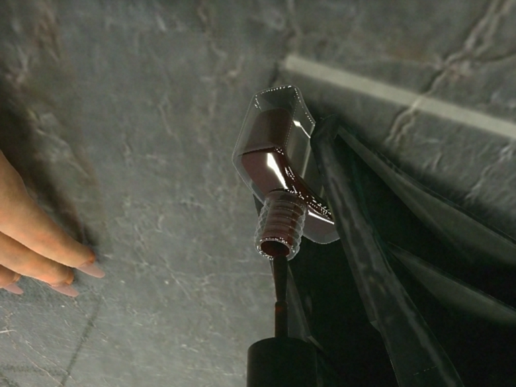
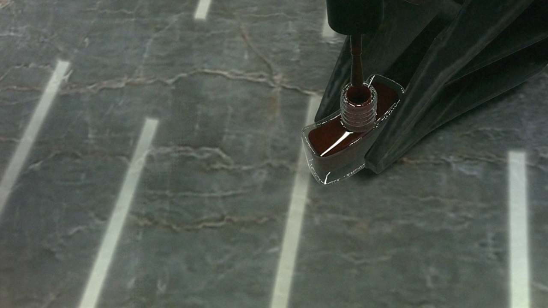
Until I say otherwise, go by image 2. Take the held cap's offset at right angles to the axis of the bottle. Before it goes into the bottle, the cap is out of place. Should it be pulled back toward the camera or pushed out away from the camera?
Pulled back
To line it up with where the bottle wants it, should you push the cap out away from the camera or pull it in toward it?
Pull in
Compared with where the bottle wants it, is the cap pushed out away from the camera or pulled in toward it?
Pushed out
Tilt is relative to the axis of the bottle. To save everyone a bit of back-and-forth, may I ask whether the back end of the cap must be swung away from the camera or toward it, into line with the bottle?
Toward
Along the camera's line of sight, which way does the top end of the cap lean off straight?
Away from the camera
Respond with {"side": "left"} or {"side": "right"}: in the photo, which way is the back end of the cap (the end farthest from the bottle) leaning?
{"side": "left"}
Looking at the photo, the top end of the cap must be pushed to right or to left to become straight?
right
